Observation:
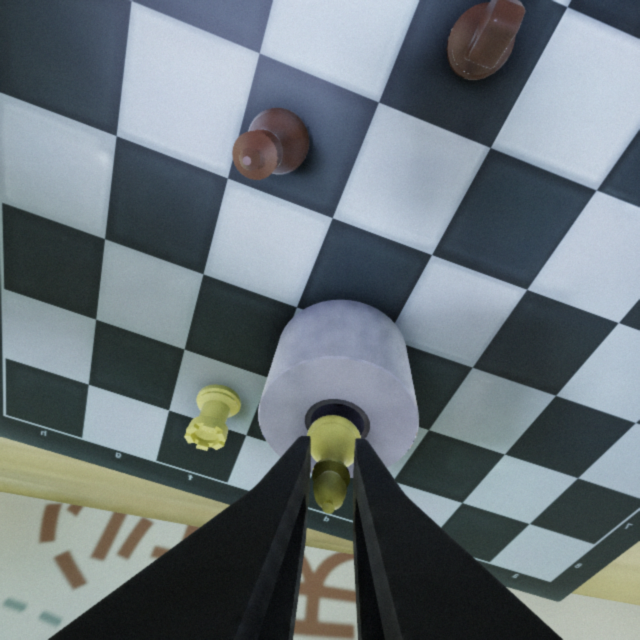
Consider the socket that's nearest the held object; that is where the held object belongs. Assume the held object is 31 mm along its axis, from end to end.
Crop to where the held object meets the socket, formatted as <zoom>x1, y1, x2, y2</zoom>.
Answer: <zoom>250, 370, 470, 590</zoom>
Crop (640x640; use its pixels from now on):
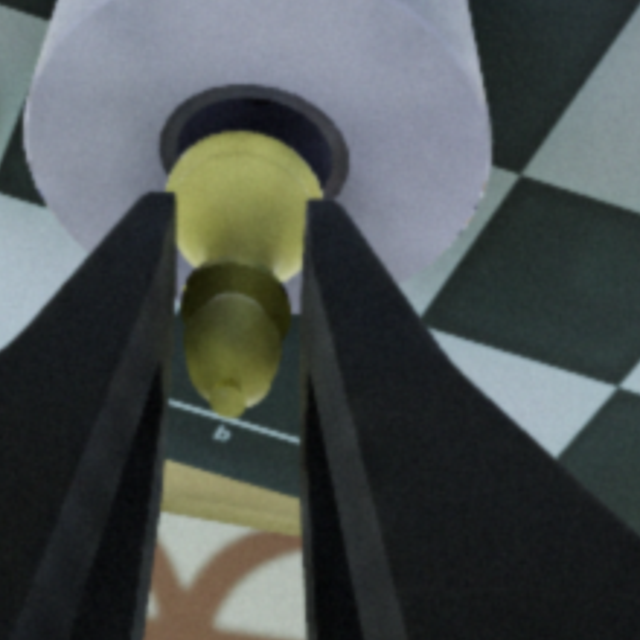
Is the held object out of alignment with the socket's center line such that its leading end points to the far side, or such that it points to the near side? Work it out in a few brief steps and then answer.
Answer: If it were straight, the held object would be seen about 45° from end-on
It's seen about 28° from end-on
Its back end leans 45 - 28 = 17° to the near side, so its leading end points to the far side
Answer: far side
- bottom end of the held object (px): (244, 201)
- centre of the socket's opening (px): (253, 157)
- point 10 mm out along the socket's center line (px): (249, 225)
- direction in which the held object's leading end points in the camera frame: [0.05, -0.20, 0.98]
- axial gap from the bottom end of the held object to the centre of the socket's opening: 6.9 mm
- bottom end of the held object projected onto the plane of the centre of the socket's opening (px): (247, 155)
